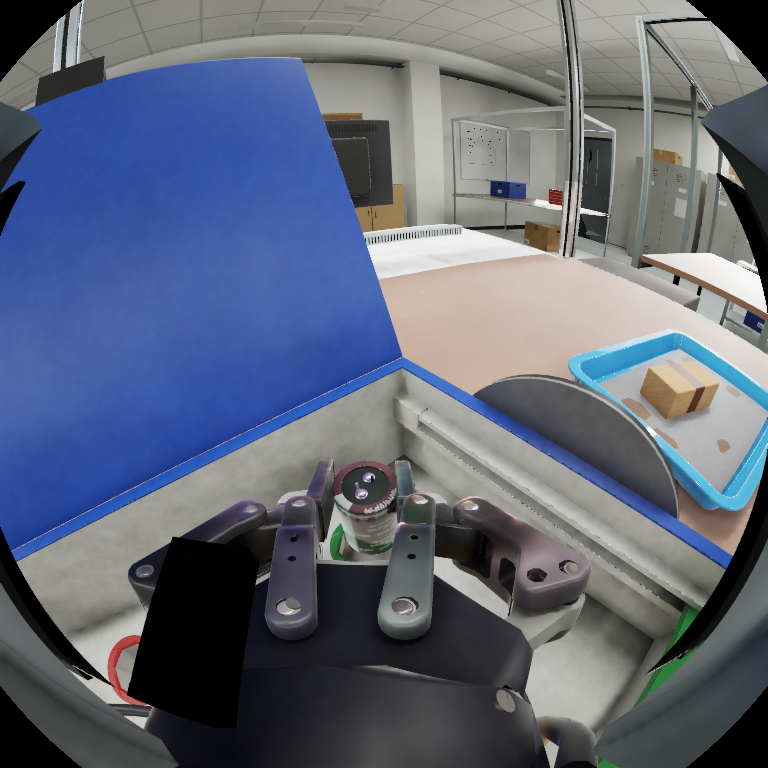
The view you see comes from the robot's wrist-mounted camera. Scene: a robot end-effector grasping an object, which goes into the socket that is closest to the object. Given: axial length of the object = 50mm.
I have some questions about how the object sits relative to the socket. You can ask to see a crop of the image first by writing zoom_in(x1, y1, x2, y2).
zoom_in(260, 440, 420, 600)
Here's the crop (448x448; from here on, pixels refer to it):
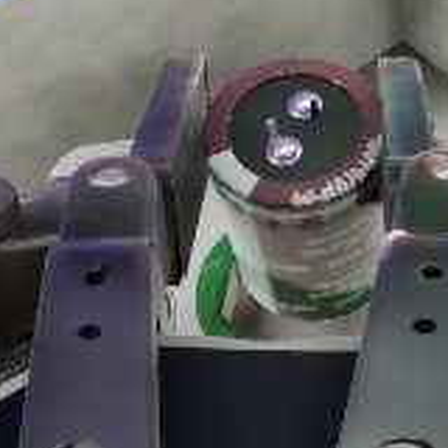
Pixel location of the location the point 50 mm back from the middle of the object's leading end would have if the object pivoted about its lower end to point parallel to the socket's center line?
[290, 102]
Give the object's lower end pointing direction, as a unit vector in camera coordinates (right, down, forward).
[0.05, 0.80, 0.60]
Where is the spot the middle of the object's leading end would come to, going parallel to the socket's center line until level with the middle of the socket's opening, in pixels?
[317, 272]
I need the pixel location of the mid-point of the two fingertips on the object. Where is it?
[301, 118]
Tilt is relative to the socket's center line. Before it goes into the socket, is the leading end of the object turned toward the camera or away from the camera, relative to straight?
away
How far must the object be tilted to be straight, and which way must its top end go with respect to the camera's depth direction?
2.2 degrees, top end away from the camera
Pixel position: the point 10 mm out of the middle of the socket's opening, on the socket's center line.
[297, 266]
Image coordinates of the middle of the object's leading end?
[315, 257]
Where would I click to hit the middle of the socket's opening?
[302, 290]
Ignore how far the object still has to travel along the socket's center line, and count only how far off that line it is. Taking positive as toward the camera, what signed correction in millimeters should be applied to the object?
+3.6 mm
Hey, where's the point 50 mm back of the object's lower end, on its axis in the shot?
[292, 111]
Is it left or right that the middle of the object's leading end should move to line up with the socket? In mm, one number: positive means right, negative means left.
-3.8
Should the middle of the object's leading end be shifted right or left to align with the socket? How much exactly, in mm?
Left, 3.8 mm
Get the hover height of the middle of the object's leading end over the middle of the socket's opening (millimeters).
6.4 mm
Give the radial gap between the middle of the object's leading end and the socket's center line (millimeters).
5.2 mm
